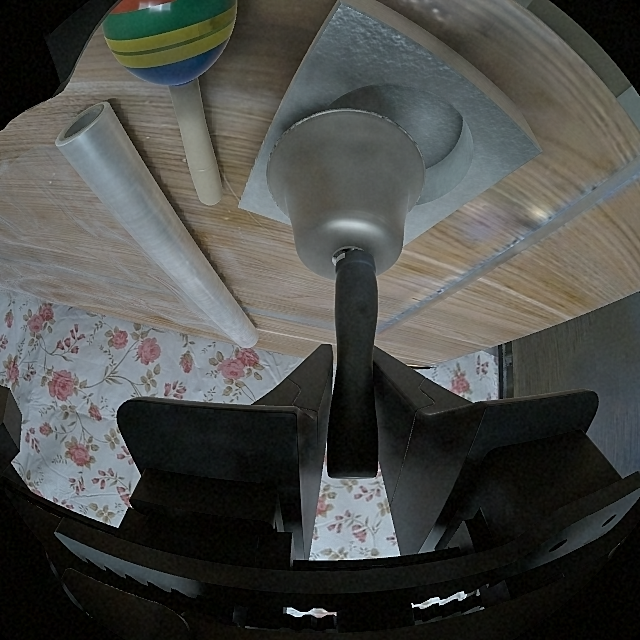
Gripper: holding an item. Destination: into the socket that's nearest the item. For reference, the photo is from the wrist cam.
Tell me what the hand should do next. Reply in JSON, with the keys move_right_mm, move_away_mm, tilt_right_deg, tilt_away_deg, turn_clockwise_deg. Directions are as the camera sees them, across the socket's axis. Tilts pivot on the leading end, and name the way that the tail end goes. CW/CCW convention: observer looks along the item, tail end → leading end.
{"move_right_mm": 21.5, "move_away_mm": -10.4, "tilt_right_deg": -6, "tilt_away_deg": 8, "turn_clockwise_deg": 0}
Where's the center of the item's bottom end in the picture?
(346,179)
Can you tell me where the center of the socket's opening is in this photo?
(392,154)
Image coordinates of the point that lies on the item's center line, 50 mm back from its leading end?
(350,257)
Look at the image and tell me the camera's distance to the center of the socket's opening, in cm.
15.2 cm
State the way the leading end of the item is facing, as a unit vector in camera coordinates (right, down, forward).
[0.03, -0.88, 0.48]
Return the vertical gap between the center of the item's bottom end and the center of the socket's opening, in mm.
8.3 mm
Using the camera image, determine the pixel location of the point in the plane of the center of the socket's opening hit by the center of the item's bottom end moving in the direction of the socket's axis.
(347,168)
